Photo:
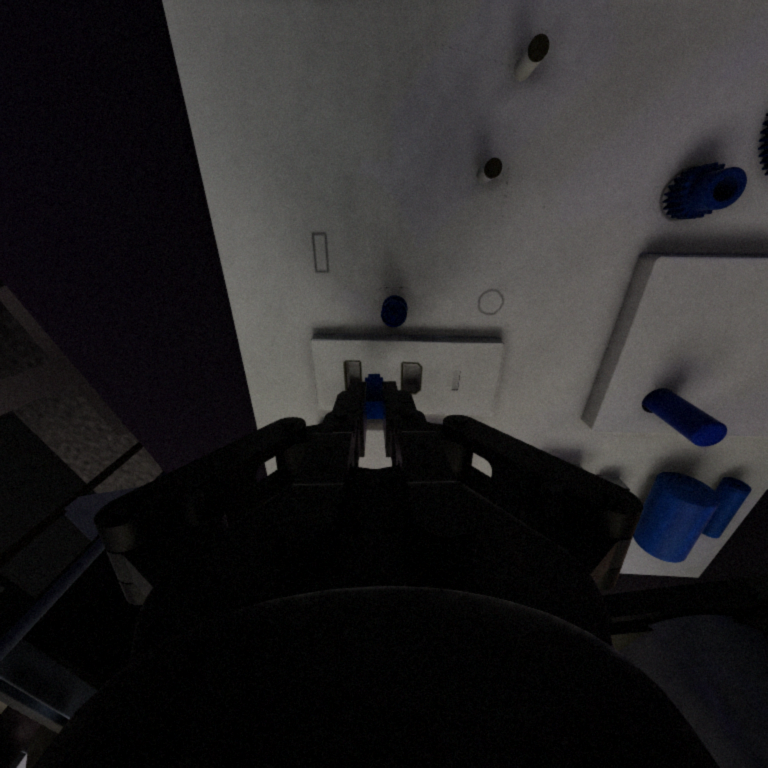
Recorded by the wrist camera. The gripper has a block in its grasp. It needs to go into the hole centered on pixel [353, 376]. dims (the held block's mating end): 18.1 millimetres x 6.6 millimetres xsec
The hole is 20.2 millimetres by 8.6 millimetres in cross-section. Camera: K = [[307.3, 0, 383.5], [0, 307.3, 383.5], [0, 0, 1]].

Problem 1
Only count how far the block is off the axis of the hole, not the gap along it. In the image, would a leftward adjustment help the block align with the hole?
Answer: Yes

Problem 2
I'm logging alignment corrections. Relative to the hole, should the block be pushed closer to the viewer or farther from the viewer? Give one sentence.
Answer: It should be pushed farther from the viewer.

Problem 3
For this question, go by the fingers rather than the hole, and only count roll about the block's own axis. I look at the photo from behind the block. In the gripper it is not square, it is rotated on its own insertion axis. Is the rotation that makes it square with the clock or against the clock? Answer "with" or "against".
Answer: with

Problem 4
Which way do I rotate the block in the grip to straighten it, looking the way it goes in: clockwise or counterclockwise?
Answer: clockwise

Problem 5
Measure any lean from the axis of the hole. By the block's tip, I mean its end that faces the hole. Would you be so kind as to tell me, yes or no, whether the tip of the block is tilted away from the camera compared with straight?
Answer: Yes

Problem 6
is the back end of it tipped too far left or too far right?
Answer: right

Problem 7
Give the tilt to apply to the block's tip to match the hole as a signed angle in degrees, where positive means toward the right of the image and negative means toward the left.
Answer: +4°

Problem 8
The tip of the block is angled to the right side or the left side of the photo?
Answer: It is angled to the left side.
